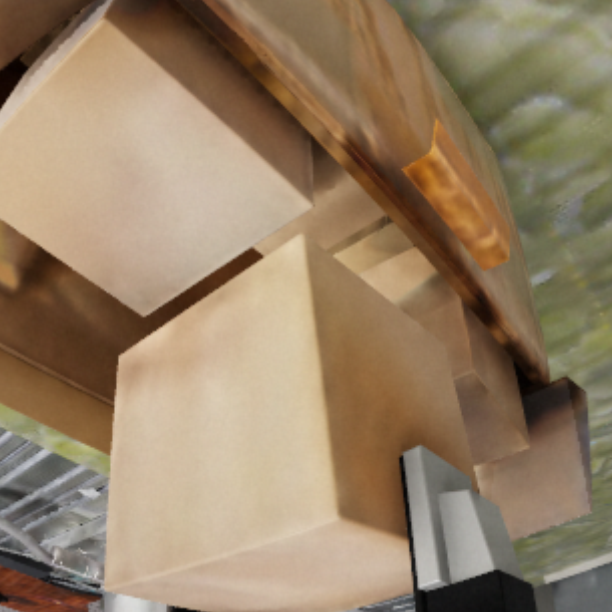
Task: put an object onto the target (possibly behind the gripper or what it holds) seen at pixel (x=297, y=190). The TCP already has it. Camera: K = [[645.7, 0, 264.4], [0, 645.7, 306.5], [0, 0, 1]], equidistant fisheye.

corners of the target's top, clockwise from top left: x=175, y=185, x=311, y=83, x=417, y=198, x=285, y=276
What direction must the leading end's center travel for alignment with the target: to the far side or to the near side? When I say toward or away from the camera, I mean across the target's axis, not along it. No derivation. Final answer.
far side
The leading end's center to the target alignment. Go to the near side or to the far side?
far side
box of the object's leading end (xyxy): [117, 228, 444, 430]
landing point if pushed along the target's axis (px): x=286, y=172
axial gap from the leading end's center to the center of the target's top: 70.2 mm
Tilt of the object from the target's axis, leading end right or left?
left
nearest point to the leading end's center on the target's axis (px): x=298, y=368
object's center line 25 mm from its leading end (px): x=292, y=444
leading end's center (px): x=284, y=350
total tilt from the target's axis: 5°
